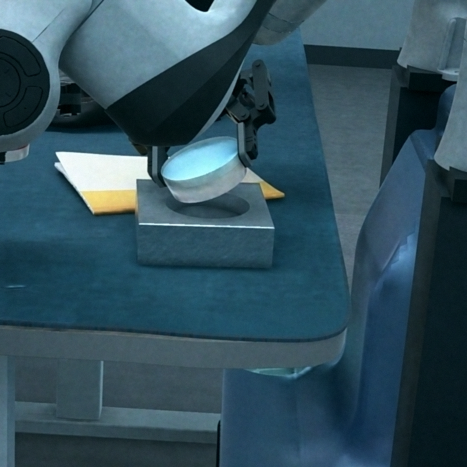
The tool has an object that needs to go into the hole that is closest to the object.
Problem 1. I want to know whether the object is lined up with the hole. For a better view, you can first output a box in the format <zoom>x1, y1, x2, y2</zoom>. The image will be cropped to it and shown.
<zoom>110, 90, 290, 270</zoom>
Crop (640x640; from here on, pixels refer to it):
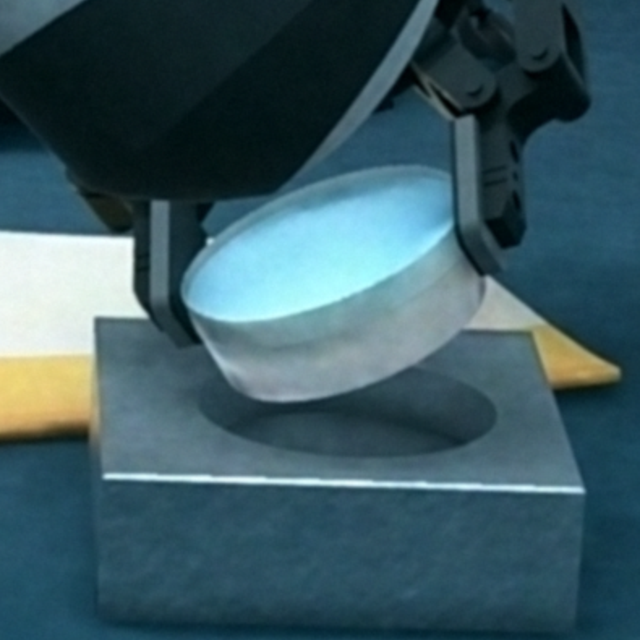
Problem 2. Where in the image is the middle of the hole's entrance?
(346,406)
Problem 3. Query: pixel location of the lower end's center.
(356,329)
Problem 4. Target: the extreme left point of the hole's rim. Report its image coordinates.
(195,396)
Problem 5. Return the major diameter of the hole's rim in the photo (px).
302
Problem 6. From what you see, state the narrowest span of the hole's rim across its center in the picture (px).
99
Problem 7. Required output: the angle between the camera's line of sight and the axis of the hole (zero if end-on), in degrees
71
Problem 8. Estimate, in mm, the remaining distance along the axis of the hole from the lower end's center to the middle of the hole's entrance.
21.7 mm
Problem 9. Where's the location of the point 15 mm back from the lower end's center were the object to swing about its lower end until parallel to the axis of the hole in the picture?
(360,274)
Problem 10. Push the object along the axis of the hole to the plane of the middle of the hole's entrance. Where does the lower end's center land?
(352,407)
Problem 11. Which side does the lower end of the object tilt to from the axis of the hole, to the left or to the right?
Right
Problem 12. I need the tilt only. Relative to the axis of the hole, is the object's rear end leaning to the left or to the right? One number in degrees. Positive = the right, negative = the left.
-23
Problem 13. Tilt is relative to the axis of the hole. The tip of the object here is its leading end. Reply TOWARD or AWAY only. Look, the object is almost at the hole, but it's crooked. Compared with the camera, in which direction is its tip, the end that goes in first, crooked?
AWAY
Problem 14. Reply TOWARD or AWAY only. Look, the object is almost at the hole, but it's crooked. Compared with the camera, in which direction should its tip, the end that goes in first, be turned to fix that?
TOWARD
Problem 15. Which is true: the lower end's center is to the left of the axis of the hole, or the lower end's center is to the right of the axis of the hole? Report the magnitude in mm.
1.4 mm right
